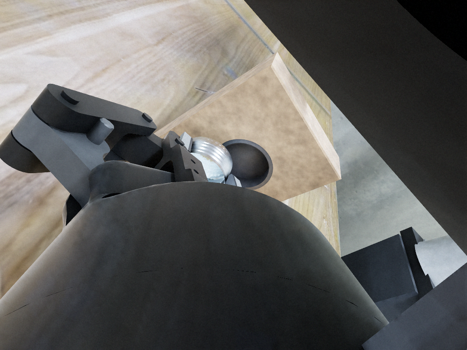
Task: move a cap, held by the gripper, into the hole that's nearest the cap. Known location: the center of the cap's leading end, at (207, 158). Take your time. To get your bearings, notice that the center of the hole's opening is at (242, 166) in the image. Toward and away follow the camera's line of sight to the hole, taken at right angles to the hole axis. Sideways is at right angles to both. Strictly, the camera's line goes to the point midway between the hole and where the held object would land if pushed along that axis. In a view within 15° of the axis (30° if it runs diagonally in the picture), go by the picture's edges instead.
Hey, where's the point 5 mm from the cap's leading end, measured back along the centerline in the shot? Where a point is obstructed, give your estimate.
(204, 163)
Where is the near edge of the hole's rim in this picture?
(252, 145)
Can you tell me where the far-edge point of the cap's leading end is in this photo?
(200, 176)
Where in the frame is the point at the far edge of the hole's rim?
(232, 184)
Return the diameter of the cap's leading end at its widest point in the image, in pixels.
53
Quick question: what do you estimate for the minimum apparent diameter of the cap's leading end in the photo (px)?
39
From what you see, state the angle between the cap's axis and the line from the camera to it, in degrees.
42
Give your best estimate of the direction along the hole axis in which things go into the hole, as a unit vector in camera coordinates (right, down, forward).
[0.22, -0.57, 0.79]
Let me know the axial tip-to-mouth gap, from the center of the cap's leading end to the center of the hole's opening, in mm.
7.3
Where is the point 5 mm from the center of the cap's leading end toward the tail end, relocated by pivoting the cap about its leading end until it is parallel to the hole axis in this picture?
(205, 162)
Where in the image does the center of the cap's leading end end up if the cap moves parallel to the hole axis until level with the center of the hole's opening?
(210, 152)
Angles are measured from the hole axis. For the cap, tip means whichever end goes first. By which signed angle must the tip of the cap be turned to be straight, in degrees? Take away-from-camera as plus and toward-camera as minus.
+5°
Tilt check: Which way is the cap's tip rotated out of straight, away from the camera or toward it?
The tip is rotated 5° toward the camera.
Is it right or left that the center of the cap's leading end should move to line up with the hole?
Right
